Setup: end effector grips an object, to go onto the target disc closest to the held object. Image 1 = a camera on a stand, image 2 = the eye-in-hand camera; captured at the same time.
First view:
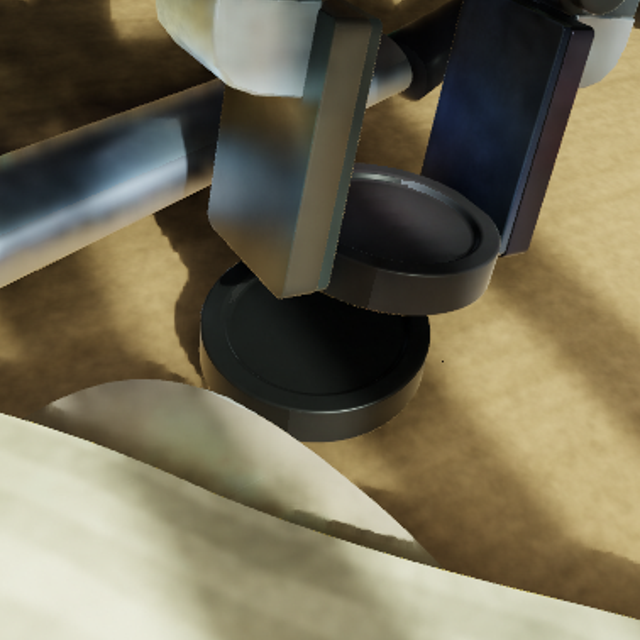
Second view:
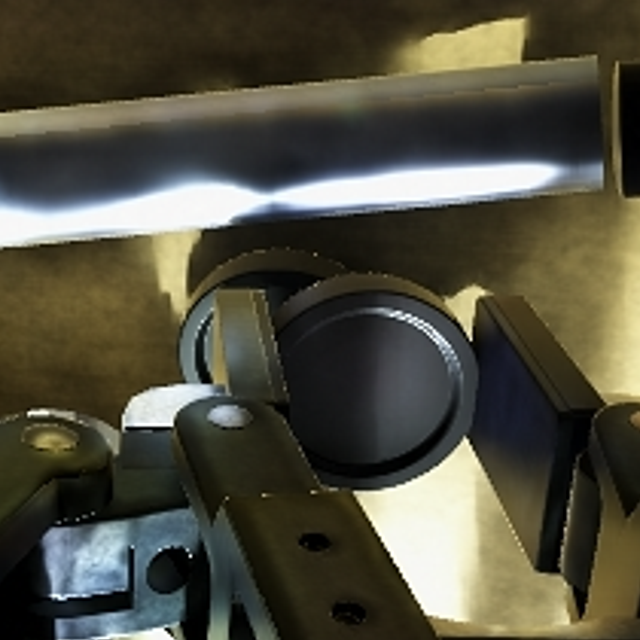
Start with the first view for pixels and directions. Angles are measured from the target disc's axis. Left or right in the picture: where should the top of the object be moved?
Left

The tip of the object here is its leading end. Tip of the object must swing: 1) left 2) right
2

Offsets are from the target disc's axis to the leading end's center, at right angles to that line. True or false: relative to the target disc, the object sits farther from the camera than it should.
True

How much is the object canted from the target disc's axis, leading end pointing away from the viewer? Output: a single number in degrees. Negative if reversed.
-13

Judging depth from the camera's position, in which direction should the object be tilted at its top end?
Toward the camera's position

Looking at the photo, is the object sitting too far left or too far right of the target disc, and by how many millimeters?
Too far right, 7.5 mm

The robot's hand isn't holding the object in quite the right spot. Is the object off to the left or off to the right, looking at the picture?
It's off to the right.
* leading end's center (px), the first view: [382, 252]
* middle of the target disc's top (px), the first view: [318, 318]
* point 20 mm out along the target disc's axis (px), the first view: [332, 209]
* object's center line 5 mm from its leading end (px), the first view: [390, 222]
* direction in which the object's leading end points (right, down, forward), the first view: [-0.24, 0.88, 0.41]
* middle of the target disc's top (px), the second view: [280, 361]
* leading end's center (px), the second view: [358, 374]
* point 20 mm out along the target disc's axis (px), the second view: [267, 441]
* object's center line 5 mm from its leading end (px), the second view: [364, 390]
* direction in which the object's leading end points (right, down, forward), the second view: [0.02, -0.38, 0.92]
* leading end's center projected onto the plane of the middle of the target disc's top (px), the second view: [360, 352]
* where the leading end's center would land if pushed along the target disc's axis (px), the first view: [377, 280]

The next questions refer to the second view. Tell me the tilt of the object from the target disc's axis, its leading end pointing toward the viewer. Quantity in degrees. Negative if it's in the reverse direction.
-8

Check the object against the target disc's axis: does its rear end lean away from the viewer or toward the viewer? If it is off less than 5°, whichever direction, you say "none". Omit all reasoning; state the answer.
toward
